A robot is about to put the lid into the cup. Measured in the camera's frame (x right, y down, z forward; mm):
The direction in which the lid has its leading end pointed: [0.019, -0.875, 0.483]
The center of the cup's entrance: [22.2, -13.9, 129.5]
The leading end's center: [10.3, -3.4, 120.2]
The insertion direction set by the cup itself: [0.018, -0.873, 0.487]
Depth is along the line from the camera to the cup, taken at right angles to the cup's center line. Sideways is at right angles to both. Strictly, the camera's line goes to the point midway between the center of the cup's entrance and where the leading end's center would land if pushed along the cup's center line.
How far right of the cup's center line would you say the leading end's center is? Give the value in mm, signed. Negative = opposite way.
-11
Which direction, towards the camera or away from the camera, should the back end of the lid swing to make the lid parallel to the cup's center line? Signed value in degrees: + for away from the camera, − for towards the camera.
0
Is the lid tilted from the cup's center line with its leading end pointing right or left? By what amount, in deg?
0 degrees
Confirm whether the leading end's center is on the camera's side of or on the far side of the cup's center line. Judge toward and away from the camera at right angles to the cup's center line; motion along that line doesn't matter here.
camera's side
